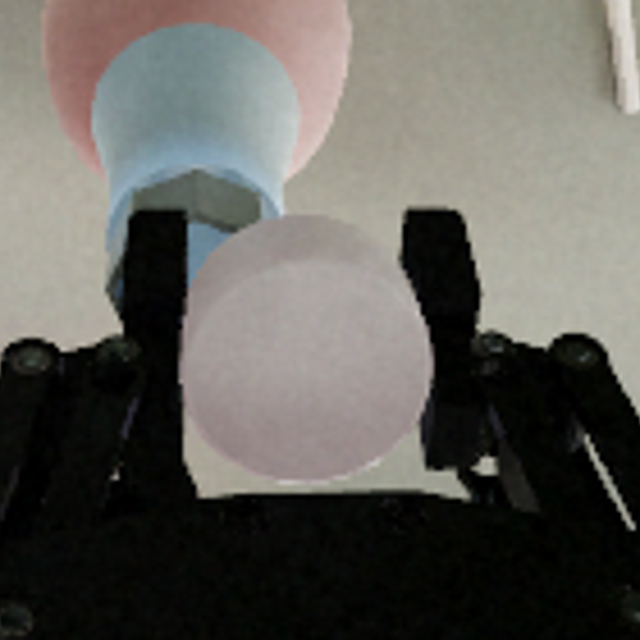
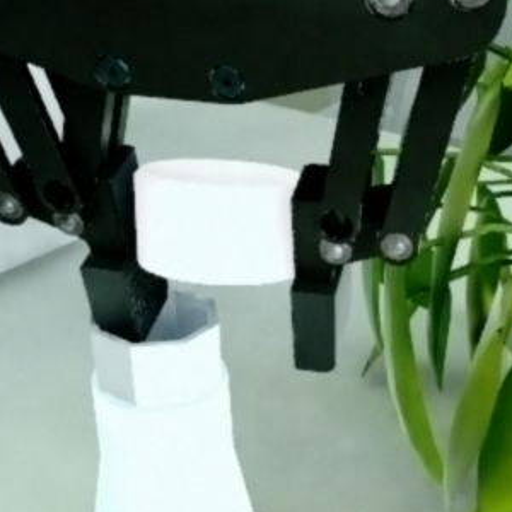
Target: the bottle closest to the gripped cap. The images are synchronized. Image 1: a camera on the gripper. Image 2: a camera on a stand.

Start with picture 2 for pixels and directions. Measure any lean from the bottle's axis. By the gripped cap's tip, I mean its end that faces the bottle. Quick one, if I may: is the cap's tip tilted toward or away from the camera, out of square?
Toward
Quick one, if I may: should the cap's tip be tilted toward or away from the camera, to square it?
Away
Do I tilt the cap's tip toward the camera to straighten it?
No.
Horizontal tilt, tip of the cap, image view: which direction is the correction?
Right
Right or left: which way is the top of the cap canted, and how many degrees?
Right, 3 degrees
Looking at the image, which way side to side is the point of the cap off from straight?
Left
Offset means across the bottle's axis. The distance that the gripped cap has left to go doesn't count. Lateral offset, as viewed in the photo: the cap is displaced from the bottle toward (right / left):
Right
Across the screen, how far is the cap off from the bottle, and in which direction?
13 mm to the right
